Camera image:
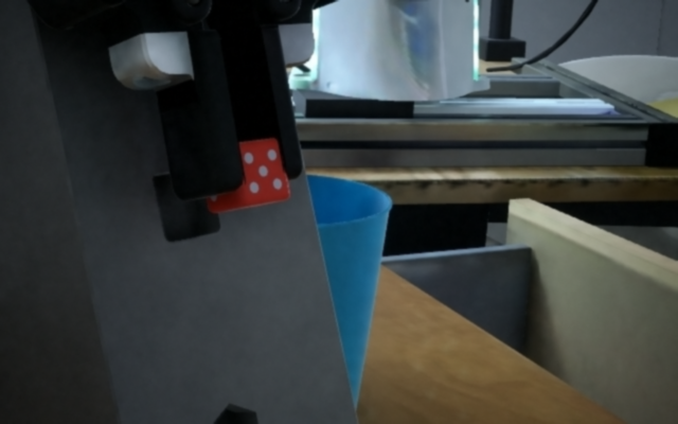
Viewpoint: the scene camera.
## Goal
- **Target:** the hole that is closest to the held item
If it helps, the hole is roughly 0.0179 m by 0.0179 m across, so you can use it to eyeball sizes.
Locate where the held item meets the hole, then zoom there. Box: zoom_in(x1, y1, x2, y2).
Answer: zoom_in(120, 100, 300, 280)
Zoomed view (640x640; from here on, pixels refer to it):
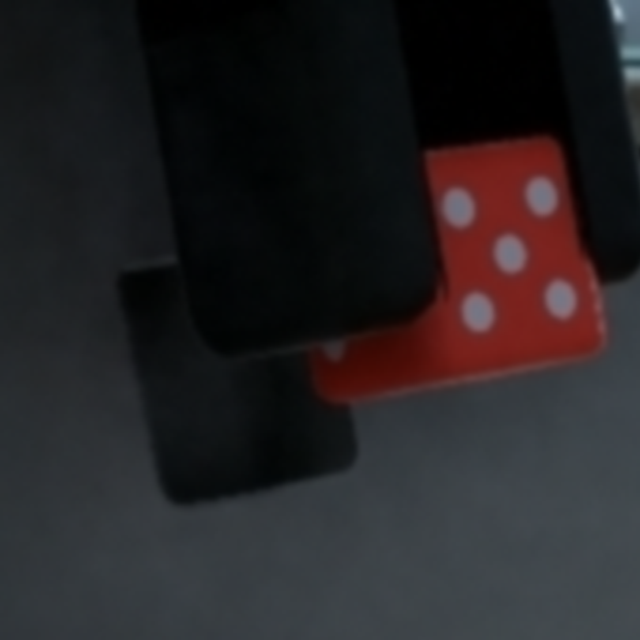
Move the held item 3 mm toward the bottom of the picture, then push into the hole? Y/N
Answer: Yes. It's already straight, so go ahead.
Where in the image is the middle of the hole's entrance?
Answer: (240, 368)
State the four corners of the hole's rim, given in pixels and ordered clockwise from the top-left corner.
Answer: (112, 264), (313, 232), (362, 468), (164, 510)
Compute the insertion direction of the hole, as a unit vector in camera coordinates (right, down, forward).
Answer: [-0.66, 0.14, 0.74]
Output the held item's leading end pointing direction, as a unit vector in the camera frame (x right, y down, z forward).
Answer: [-0.64, 0.12, 0.76]
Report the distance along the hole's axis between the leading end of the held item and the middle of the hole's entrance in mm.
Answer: 19 mm
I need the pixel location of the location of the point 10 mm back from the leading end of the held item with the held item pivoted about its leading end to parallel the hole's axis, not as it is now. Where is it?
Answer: (466, 262)
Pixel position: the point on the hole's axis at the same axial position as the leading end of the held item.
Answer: (392, 330)
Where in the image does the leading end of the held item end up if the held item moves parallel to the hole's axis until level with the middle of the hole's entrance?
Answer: (228, 325)
